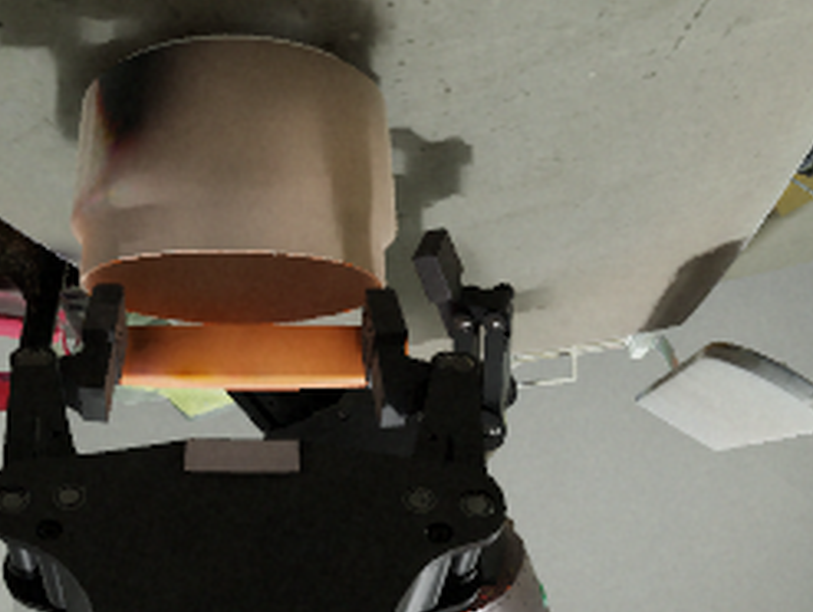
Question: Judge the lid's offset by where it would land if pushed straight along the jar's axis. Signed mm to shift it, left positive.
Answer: 4.2 mm
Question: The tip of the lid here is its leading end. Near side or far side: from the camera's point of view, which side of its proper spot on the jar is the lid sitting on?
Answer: Far side
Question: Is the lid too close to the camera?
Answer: No.
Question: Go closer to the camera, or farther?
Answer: Closer.
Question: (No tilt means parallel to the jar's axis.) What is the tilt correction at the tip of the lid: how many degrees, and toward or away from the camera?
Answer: 7° away from the camera
